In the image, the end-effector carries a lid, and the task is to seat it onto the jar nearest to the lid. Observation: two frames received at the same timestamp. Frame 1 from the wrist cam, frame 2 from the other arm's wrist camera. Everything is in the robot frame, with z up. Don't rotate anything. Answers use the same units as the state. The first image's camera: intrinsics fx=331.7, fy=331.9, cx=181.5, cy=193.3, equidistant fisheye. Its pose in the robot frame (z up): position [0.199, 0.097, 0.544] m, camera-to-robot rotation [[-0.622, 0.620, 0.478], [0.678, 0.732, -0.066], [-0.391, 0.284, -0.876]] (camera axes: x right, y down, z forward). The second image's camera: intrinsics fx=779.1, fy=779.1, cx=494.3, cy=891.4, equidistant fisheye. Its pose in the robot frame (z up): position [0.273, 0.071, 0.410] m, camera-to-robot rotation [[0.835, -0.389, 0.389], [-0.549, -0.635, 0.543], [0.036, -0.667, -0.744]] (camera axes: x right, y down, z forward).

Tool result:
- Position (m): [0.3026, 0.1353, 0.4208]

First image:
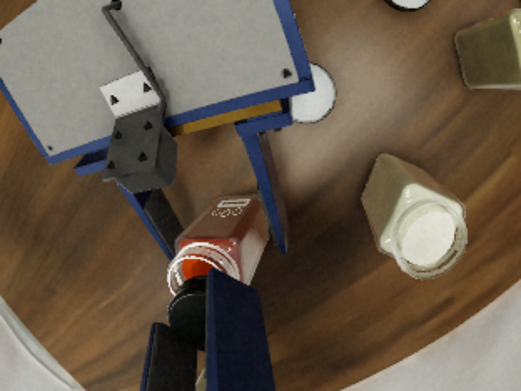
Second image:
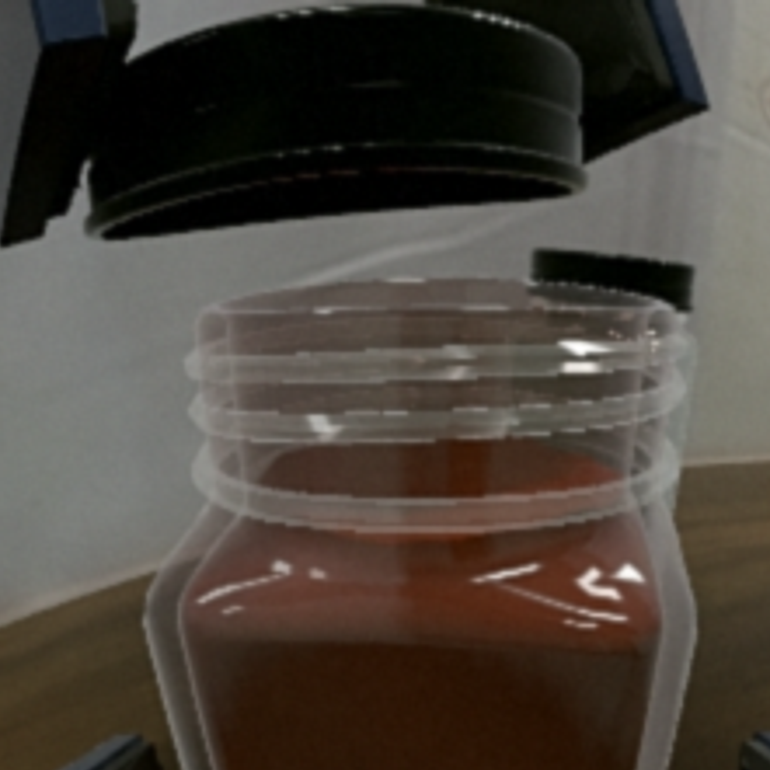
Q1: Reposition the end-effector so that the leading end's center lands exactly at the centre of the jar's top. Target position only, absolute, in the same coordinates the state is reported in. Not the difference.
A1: [0.3051, 0.1224, 0.4128]
